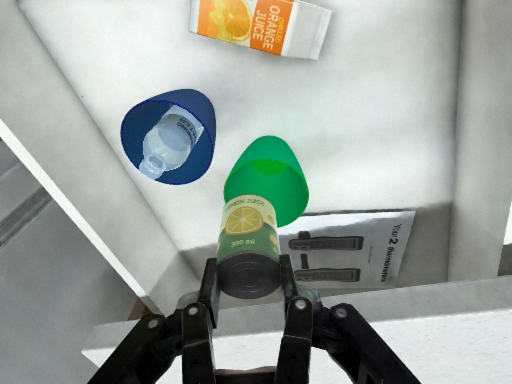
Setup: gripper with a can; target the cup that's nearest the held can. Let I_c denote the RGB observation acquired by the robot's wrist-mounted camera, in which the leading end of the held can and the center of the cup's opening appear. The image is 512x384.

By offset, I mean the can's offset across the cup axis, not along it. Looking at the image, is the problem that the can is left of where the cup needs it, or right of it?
It's left of it.

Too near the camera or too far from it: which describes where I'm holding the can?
Too near the camera.

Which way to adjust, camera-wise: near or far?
Far.

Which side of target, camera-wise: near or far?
Near.

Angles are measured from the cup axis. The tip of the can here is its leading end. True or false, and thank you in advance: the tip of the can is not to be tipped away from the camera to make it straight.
True

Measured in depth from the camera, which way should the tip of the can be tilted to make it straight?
Toward the camera

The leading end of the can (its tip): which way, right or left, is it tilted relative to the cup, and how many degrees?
Left, 6°
